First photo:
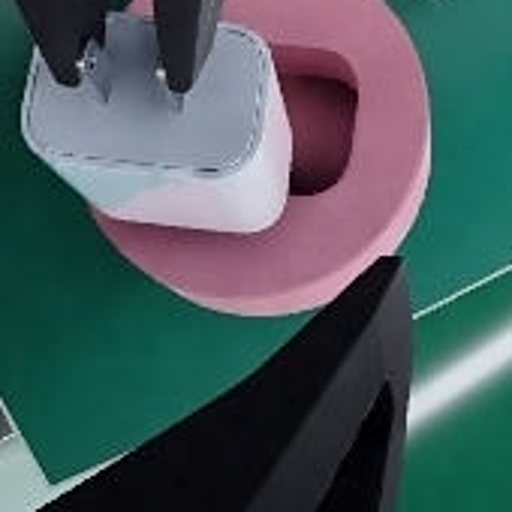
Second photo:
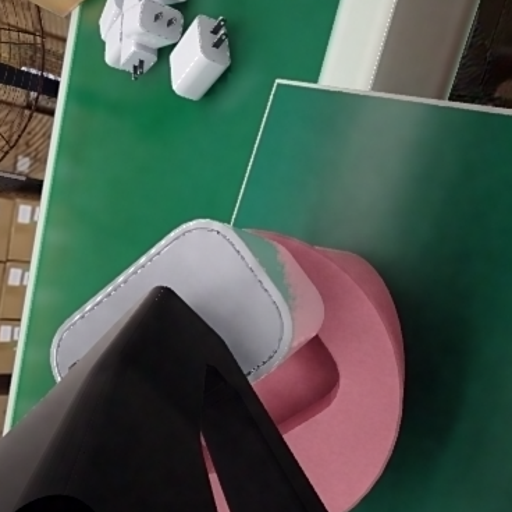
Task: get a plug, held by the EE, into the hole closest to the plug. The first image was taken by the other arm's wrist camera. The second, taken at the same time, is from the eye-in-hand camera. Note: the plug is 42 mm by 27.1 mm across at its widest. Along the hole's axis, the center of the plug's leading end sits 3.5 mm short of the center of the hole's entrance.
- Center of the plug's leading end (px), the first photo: (189, 161)
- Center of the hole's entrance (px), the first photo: (243, 113)
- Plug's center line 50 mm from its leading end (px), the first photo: (133, 74)
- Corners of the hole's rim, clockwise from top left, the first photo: (154, 32), (364, 52), (345, 200), (124, 175)
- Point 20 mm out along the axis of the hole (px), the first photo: (224, 76)
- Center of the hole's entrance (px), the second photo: (236, 383)
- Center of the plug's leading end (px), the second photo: (234, 322)
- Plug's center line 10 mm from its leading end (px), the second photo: (221, 326)
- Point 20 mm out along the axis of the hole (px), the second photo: (216, 401)
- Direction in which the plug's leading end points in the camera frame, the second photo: [0.35, 0.01, 0.94]
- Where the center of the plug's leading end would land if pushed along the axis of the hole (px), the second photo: (237, 321)
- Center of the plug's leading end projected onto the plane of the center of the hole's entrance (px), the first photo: (193, 167)
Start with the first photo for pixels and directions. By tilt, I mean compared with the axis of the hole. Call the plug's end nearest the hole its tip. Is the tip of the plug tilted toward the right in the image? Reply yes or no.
no
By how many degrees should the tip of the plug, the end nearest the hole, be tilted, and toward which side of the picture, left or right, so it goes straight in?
4° to the right
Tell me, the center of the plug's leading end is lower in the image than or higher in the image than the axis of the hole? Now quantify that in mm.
Lower, 12.5 mm
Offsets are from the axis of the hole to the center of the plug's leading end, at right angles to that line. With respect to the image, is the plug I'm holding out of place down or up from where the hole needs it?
down
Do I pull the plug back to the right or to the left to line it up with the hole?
right
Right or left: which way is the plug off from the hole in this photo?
It's off to the left.
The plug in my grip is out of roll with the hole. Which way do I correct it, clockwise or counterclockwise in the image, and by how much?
Clockwise, by 2°.
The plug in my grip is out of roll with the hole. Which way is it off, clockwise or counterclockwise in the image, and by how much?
Counterclockwise, by 2°.
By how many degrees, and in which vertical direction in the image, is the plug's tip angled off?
2° up
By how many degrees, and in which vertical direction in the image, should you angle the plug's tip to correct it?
2° down
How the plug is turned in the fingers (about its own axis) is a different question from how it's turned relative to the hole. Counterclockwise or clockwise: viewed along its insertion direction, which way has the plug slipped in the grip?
It has slipped counterclockwise in the grip.
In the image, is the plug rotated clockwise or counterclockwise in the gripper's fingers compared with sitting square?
counterclockwise
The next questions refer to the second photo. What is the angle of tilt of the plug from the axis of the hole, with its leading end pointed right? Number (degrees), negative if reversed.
4
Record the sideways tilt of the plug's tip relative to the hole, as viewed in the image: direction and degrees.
Right, 4°
